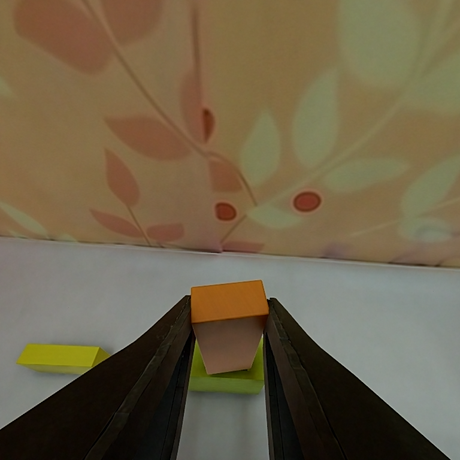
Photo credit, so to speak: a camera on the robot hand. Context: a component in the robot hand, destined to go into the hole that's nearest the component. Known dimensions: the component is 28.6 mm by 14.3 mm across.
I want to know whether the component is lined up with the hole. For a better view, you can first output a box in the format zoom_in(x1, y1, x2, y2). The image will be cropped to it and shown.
zoom_in(170, 270, 320, 420)
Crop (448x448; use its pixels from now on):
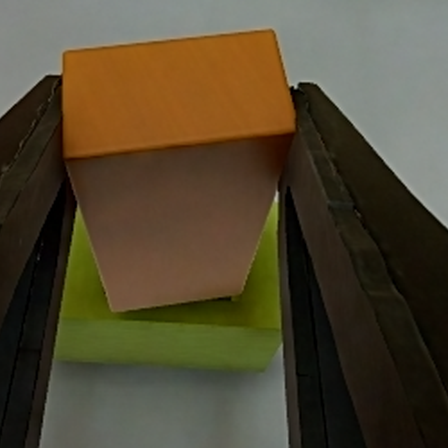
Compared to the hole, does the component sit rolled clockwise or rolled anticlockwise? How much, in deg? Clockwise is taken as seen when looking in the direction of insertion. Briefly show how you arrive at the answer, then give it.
Across its lower end, its midline runs from (109, 275) to (236, 258)
Matched to the hole, that would run from (109, 263) to (237, 270)
So it's rolled about 10° anticlockwise
Answer: 10° anticlockwise
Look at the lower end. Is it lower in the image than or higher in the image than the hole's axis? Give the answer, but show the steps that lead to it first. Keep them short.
Lower end at (173, 267), hole at (174, 256)
Gap along the axis ≈ 2.4 mm
Pushed straight in, it lands at (173, 270)
Its miss has a component of 13.6 px toward the bottom of the picture
Scale that way ≈ 4.92 px/mm
Offset = 13.6 / 4.92 = 2.8 mm
Answer: lower
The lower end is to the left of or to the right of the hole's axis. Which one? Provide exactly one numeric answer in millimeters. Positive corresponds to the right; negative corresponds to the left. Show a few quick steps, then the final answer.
Lower end at (173, 267), hole at (174, 256)
Gap along the axis ≈ 2.4 mm
Pushed straight in, it lands at (173, 270)
Its miss has a component of 0.7 px to the left
Scale that way ≈ 4.4 px/mm
Offset = 0.7 / 4.4 = 0.2 mm
Answer: -0.2
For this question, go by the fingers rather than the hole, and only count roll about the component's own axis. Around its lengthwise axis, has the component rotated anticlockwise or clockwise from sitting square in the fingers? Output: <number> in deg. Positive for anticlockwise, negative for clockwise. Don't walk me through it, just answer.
10
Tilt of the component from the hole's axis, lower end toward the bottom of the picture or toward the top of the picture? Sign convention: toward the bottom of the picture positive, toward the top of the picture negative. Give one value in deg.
-1
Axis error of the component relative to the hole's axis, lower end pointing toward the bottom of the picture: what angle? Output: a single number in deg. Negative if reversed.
-1
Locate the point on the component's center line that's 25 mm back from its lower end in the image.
(174, 234)
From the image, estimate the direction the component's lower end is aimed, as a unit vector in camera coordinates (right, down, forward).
[-0.01, 0.68, 0.73]
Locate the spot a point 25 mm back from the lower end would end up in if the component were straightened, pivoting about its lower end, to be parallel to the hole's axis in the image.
(173, 232)
